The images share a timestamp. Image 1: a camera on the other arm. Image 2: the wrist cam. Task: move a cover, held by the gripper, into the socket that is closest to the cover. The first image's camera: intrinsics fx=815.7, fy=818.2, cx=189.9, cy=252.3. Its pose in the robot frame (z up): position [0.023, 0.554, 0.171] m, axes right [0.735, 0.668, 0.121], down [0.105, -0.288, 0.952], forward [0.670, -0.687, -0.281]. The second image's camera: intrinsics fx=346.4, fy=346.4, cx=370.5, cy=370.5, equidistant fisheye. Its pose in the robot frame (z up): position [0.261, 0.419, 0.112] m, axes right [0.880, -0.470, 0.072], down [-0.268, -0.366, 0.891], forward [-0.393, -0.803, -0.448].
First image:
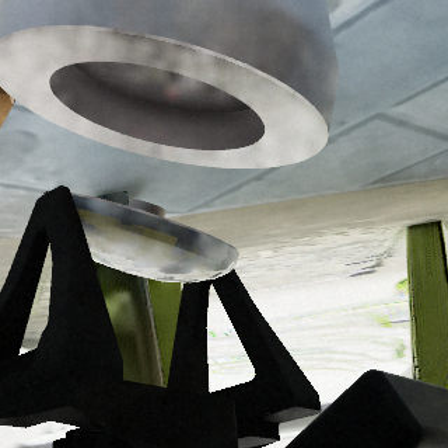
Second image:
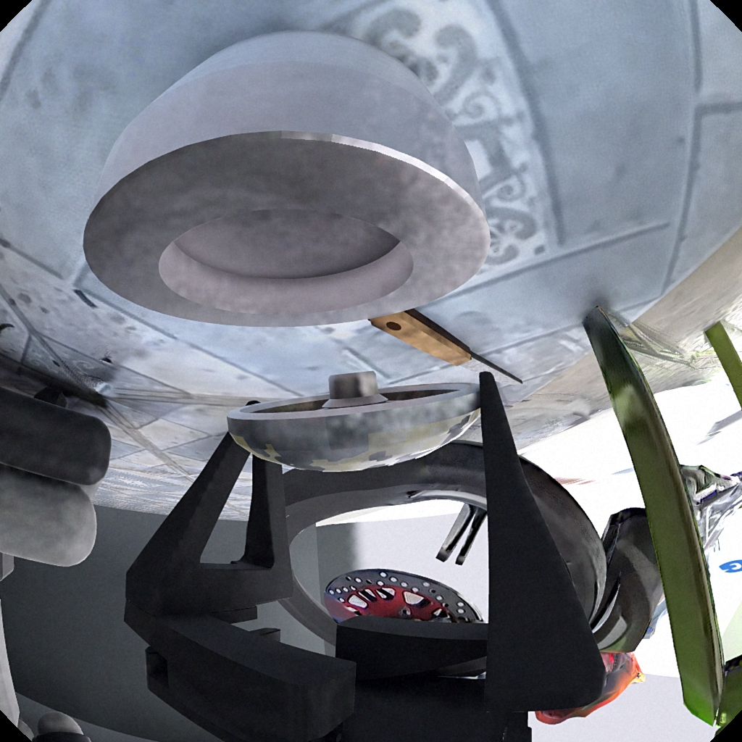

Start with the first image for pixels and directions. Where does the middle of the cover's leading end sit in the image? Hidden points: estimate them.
(148, 204)

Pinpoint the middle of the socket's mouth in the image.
(157, 110)

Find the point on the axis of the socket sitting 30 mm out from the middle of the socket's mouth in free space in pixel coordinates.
(138, 190)

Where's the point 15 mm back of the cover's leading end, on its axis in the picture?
(136, 242)

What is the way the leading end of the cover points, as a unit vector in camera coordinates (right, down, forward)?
[0.29, -0.95, 0.08]

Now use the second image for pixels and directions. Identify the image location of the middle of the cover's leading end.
(351, 372)

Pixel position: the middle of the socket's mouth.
(285, 278)

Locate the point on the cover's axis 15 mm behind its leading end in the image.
(357, 422)

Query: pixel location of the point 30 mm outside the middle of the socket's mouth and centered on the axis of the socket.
(286, 375)

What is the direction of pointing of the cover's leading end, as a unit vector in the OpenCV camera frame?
[-0.11, -0.99, 0.01]

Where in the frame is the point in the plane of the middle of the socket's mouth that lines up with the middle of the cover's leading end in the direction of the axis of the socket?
(347, 279)

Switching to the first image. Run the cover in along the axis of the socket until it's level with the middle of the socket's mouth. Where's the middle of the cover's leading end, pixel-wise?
(165, 129)

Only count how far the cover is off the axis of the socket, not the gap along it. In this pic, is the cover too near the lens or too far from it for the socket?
Too far

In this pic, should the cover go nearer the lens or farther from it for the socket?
Nearer

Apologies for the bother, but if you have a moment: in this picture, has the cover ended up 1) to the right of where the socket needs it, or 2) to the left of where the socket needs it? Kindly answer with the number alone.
1

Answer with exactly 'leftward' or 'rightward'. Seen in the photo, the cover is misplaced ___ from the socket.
rightward

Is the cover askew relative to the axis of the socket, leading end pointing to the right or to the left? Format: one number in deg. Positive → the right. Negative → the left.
4.2

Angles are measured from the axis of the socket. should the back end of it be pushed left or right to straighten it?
right

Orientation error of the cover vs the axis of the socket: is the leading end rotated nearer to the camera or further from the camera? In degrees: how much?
5.4° nearer

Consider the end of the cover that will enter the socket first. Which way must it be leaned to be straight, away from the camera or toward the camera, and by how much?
Away from the camera, 5.4°

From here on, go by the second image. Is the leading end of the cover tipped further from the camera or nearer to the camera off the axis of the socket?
nearer

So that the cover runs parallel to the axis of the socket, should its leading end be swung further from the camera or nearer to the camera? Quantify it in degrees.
5.7° further
